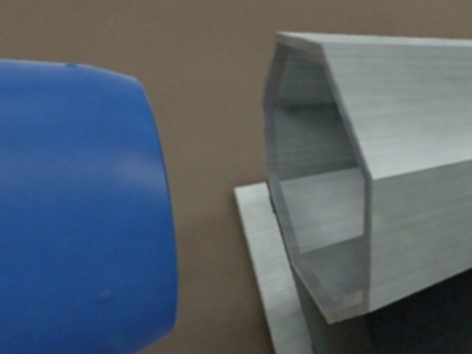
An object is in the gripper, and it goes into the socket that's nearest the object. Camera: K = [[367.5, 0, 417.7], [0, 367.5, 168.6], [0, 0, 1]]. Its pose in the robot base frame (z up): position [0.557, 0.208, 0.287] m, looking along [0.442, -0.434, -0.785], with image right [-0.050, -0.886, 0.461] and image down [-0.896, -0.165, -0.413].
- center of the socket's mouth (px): (302,182)
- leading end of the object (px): (149,206)
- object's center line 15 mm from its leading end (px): (29,222)
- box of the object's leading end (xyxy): [127, 76, 179, 334]
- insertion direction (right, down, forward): [0.81, -0.17, 0.56]
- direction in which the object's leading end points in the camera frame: [0.73, -0.10, 0.68]
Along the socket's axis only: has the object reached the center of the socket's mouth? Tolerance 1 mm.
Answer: no
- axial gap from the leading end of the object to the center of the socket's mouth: 27 mm
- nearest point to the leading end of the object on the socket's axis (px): (148,211)
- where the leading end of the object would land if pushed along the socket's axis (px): (294,179)
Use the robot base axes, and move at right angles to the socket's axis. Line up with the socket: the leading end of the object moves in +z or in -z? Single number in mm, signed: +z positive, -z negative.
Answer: 5
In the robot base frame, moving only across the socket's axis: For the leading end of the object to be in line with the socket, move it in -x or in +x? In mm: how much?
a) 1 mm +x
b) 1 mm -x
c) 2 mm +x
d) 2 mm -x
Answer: d
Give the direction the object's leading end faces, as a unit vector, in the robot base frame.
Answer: [0.36, -0.92, -0.16]
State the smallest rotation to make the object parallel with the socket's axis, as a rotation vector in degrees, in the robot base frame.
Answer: [-8, -3, 0]
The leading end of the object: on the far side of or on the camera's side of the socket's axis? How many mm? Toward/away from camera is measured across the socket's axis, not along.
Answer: far side, 5 mm
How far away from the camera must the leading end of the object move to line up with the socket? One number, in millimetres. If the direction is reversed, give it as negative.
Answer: -5
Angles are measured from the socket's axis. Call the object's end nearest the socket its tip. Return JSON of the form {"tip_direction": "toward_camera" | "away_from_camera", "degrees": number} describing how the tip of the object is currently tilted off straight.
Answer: {"tip_direction": "away_from_camera", "degrees": 8.4}
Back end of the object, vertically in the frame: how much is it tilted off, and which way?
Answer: 3.0°, up
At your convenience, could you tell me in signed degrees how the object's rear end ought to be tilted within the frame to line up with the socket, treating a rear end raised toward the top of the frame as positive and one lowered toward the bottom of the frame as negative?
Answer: -3.0°
